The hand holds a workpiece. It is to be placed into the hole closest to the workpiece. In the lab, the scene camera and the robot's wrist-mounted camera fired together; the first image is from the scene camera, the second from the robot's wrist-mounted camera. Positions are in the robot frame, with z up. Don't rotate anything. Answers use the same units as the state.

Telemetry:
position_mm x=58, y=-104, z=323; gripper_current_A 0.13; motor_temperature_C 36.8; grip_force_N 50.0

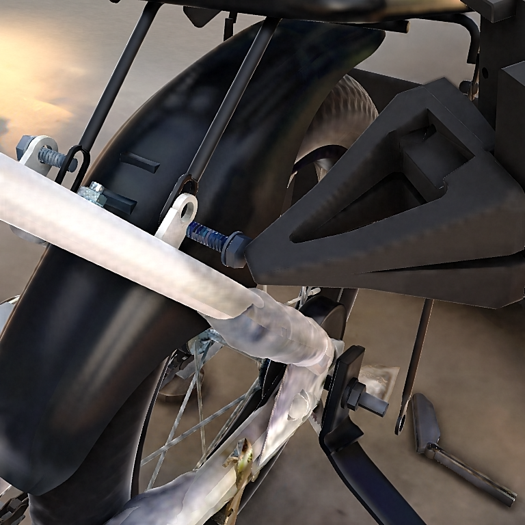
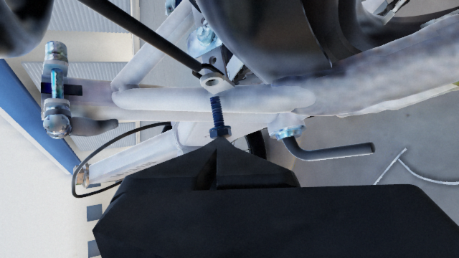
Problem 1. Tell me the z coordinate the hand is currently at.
323
